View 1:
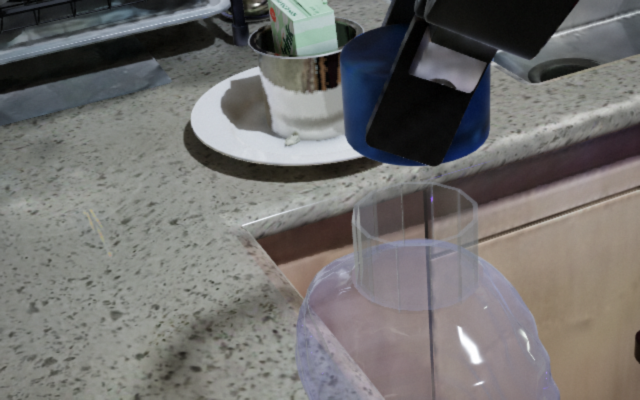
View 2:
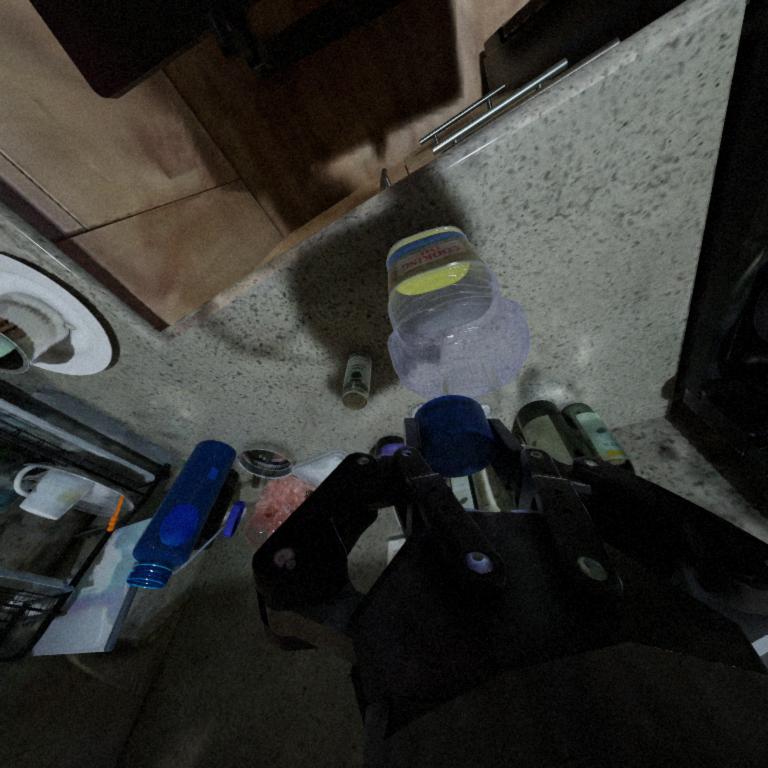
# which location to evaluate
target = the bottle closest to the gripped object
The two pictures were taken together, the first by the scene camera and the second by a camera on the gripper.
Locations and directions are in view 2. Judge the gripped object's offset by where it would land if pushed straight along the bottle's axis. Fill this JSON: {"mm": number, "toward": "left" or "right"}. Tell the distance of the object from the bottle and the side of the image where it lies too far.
{"mm": 18.1, "toward": "left"}

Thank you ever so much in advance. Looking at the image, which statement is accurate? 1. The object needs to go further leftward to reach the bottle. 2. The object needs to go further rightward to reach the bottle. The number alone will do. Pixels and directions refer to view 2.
2

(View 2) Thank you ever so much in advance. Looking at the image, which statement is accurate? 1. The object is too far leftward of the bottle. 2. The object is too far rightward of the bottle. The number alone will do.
1

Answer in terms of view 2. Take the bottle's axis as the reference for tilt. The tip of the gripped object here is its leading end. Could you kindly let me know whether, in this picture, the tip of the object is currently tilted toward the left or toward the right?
The tip is tilted toward the left.

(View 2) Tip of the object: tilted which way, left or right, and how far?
2° to the left

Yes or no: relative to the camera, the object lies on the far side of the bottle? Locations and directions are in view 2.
No

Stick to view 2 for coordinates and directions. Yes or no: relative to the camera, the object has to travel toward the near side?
No
